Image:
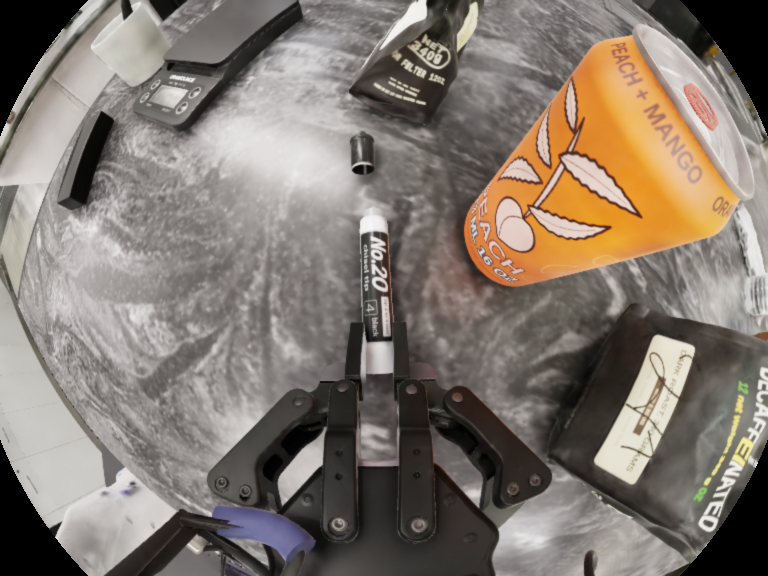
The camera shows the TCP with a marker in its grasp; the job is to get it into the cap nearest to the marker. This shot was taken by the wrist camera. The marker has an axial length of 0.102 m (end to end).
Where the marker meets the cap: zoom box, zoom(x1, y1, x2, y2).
zoom(290, 120, 440, 270)
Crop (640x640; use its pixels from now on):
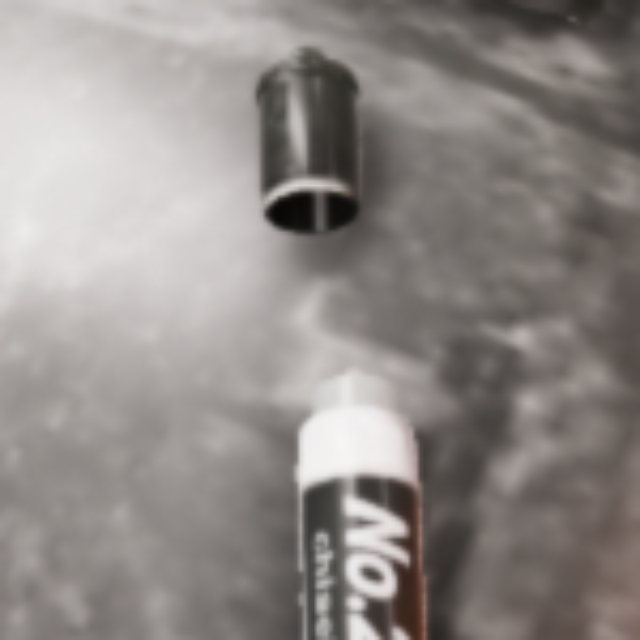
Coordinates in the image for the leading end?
[354, 369]
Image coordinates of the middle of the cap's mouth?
[312, 212]
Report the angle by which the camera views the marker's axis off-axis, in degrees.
61
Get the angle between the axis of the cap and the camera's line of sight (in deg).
60
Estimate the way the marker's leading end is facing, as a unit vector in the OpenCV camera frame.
[-0.05, -0.98, 0.21]
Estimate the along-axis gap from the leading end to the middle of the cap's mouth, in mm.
27
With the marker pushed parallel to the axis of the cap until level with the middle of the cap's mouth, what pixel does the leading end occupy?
[346, 217]
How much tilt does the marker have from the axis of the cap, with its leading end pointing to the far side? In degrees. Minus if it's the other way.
7
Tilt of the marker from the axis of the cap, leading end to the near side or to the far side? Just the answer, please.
Far side
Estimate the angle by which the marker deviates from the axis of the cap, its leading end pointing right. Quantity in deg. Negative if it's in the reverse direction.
1
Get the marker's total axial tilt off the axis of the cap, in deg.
7
